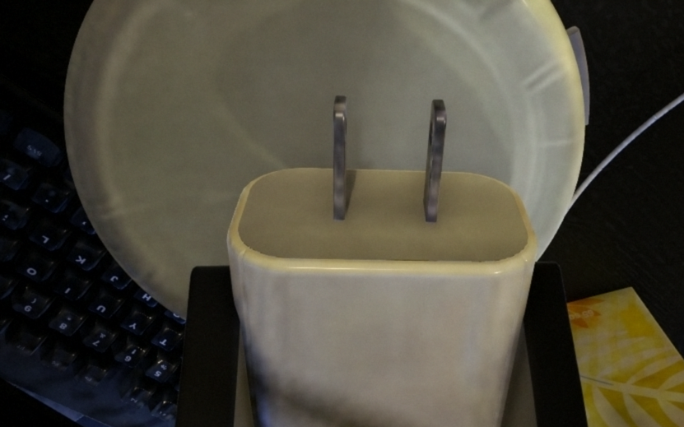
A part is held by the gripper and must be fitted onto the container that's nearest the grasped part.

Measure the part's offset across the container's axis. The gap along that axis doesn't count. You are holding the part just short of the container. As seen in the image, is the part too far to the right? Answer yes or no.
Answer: Yes
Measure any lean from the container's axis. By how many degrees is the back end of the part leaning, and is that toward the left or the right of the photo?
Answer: 5.3°, toward the left.
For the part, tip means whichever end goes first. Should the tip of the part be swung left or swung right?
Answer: It should be swung left.
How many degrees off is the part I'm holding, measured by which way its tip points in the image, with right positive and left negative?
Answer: 5.3°
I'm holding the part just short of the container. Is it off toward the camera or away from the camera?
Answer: It's off away from the camera.
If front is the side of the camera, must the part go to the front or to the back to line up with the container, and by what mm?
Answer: To the front, 6 mm.
